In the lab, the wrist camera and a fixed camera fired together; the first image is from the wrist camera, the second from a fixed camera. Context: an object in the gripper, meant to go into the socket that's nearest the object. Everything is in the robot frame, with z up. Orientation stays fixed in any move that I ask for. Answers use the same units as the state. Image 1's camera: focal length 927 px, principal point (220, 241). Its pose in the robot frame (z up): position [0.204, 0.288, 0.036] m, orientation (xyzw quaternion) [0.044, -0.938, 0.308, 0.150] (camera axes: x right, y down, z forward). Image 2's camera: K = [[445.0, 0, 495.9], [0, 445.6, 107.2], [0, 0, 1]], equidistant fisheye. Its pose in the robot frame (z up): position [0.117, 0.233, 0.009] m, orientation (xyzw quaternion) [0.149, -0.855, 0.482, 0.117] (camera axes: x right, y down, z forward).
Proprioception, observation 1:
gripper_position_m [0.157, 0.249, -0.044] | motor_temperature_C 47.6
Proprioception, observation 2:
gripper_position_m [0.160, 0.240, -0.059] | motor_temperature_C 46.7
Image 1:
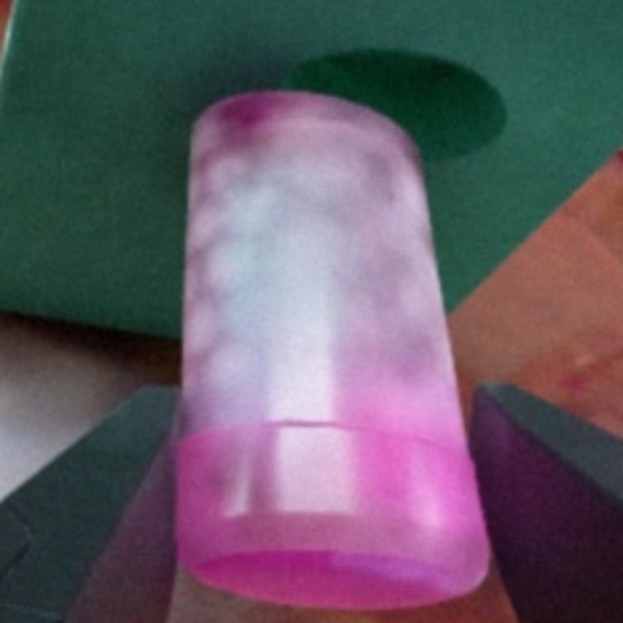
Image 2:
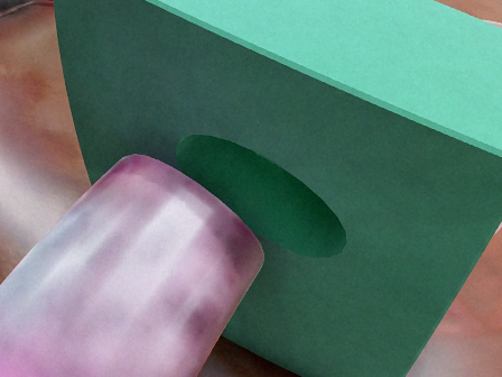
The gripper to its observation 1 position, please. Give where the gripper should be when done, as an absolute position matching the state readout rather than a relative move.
[0.157, 0.249, -0.044]
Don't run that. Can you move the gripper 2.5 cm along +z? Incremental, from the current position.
[0.000, 0.000, 0.025]
